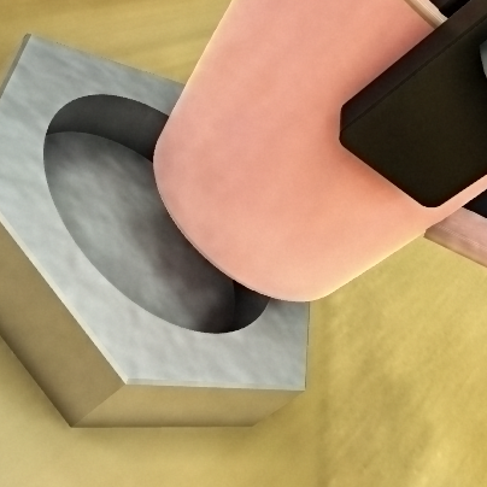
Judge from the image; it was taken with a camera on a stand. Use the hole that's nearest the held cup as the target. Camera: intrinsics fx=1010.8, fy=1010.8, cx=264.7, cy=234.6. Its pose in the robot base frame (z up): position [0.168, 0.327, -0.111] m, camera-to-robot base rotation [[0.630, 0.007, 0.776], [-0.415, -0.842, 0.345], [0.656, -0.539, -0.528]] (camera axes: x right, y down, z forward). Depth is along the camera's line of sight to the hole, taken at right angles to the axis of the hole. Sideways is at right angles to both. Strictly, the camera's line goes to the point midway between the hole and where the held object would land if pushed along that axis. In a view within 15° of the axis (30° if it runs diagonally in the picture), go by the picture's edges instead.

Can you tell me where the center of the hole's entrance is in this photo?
[167, 208]

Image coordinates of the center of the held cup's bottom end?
[248, 211]

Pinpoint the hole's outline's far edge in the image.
[223, 162]

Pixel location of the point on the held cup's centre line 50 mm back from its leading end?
[408, 36]

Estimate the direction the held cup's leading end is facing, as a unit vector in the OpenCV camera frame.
[-0.58, 0.61, 0.54]

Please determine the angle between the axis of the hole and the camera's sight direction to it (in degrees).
55°

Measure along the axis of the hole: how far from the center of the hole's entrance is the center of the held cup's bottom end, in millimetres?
3.9 mm

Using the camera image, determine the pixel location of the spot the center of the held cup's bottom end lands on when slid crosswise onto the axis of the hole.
[179, 197]

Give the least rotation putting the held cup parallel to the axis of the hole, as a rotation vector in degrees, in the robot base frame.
[5, 4, 0]

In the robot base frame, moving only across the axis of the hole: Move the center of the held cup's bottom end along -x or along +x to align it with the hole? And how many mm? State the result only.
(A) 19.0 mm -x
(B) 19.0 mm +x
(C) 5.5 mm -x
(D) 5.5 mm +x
A

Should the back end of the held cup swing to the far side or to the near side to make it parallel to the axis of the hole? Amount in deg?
Far side, 1°

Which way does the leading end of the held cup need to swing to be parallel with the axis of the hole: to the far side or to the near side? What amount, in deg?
Near side, 1°

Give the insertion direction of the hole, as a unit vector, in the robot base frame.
[0.00, 0.00, -1.00]

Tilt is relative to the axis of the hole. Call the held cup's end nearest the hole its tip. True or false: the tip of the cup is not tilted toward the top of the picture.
True

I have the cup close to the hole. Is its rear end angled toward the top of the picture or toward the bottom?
Top

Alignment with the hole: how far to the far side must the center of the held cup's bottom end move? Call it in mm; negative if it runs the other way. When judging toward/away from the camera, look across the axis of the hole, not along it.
-15.7

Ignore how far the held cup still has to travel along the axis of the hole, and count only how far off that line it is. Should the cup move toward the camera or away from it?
toward

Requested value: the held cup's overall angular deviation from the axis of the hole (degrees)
6°
